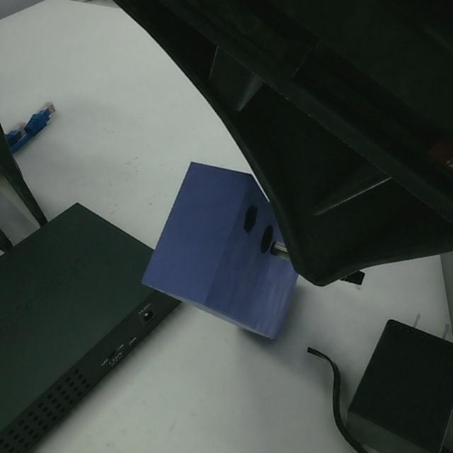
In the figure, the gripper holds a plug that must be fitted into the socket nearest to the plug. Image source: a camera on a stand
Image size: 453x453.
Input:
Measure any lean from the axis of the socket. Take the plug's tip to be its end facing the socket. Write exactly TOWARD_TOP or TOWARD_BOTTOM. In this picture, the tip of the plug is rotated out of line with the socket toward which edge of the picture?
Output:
TOWARD_TOP

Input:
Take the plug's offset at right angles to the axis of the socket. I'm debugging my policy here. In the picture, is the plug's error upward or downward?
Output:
Downward

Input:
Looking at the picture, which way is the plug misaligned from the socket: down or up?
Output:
Down

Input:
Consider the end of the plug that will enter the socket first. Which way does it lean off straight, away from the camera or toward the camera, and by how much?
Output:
Toward the camera, 4.2°

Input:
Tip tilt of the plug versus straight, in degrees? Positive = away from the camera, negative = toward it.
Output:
-4.2°
